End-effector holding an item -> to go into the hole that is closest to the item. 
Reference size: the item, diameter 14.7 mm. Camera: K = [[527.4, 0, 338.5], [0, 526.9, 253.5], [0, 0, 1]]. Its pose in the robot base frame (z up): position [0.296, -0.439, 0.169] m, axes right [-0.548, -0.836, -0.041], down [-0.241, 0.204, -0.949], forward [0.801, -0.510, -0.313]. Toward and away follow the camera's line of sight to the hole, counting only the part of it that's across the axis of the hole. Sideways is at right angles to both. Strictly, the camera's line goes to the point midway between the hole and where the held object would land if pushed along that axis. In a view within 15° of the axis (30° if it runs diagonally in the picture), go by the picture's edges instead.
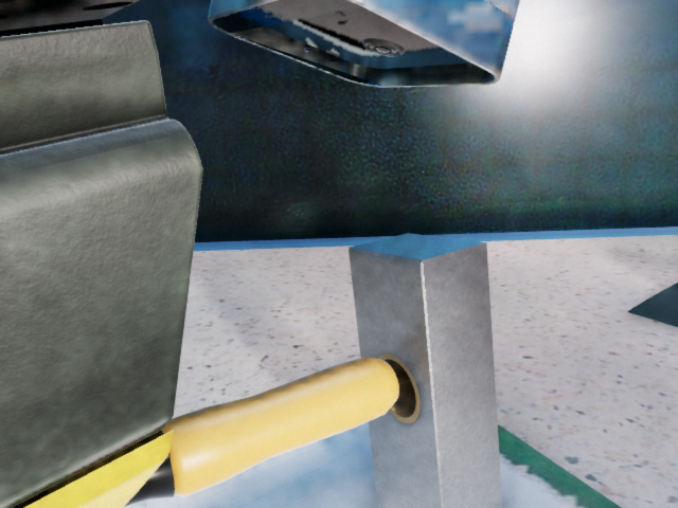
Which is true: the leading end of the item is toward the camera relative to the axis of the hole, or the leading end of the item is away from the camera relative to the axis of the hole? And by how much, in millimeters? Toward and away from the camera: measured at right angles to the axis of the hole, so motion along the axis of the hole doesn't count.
Toward, 6 mm

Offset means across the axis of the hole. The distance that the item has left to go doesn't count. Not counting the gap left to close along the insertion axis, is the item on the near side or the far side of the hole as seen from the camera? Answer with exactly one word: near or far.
near

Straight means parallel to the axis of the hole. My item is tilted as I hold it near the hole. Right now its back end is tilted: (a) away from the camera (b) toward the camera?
b

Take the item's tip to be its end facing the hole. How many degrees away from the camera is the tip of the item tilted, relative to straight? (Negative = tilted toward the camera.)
3°

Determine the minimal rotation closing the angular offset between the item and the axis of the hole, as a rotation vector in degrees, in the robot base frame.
[-3, 0, -1]

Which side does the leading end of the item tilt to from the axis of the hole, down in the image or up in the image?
Down

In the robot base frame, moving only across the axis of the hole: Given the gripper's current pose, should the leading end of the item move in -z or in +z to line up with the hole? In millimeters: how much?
-z, 6 mm

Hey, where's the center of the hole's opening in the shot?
[396, 388]

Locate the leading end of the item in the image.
[387, 380]

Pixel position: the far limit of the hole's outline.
[382, 393]

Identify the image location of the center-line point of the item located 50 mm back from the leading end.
[189, 453]

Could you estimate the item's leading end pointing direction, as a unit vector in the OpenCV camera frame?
[0.83, -0.15, 0.54]

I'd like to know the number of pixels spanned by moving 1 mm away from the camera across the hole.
2.0

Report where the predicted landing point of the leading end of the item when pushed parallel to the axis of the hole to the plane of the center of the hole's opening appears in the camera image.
[404, 373]

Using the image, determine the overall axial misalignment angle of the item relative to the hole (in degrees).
3°
